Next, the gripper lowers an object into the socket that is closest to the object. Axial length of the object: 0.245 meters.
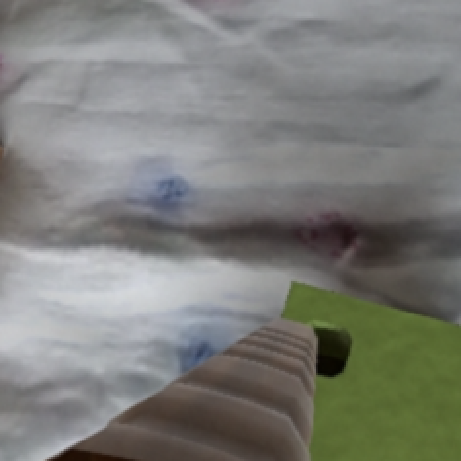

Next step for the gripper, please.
Swing the object's back end 15 deg up in the image, pivoting on its bottom. Move the object 4.3 mm right and 2.4 mm up in the image. Then push it straight in.
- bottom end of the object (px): [287, 347]
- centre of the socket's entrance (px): [322, 348]
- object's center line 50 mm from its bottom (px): [254, 405]
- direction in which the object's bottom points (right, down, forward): [0.15, -0.02, 0.99]

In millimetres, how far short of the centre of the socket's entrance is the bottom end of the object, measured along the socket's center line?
Can't tell exactly when looking along the axis: probably 11 to 23 mm. A look from the side would help.
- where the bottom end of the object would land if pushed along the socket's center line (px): [293, 365]
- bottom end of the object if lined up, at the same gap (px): [320, 327]
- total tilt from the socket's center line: 15 deg
